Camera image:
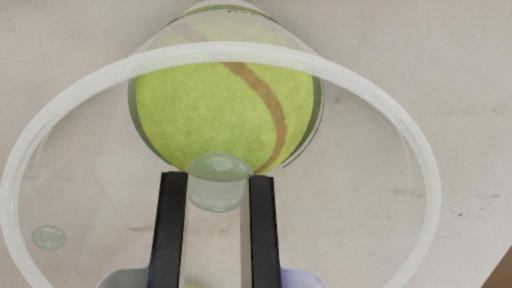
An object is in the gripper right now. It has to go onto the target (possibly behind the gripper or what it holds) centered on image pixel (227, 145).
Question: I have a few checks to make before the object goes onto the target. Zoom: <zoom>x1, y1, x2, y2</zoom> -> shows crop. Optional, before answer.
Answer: <zoom>160, 90, 290, 220</zoom>
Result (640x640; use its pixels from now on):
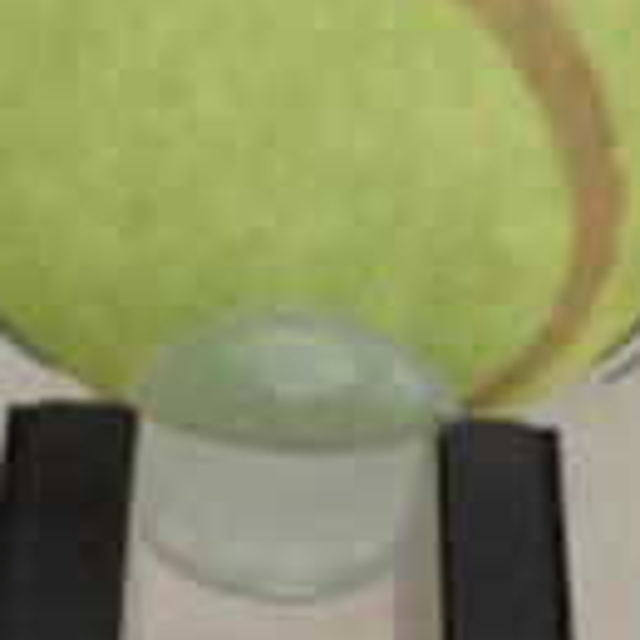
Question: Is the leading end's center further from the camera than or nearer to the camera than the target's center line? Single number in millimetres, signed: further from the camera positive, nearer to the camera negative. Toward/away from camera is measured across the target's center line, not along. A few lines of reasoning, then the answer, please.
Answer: Leading end at [288, 427], target at [333, 275]
Gap along the axis ≈ 9.1 mm
Pushed straight on, it lands at [288, 335]
Its miss has a component of 59.0 px further from the camera
Scale that way ≈ 12.79 px/mm
Offset = 59.0 / 12.79 = 4.6 mm
Answer: 4.6
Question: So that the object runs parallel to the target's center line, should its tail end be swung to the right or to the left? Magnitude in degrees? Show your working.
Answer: Leading end at [288, 427]
10 mm back along its center line: [288, 541]
If it were straight, that would be at [288, 543]
The difference has a component of 0.1 px to the left
At about 18.07 px/mm, that's 0.1 / 18.07 = 0.0 mm
Its tail end leans asin(0.0 / 10) = 0° that way
Answer: 0°
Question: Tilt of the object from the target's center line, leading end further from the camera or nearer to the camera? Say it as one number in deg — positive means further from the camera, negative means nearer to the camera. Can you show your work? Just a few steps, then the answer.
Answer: Leading end at [288, 427]
10 mm back along its center line: [288, 541]
If it were straight, that would be at [288, 543]
The difference has a component of 1.4 px nearer to the camera
At about 13.24 px/mm, that's 1.4 / 13.24 = 0.1 mm
Its tail end leans asin(0.1 / 10) = 1° that way, so its leading end points further from the camera
Answer: 1
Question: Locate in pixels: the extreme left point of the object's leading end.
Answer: [119, 431]
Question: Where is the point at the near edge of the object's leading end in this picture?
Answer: [285, 291]
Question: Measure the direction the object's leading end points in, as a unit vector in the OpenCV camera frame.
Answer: [-0.08, -0.57, 0.82]
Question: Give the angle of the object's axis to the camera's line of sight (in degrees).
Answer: 39°
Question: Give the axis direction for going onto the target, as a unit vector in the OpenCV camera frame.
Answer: [-0.08, -0.57, 0.81]
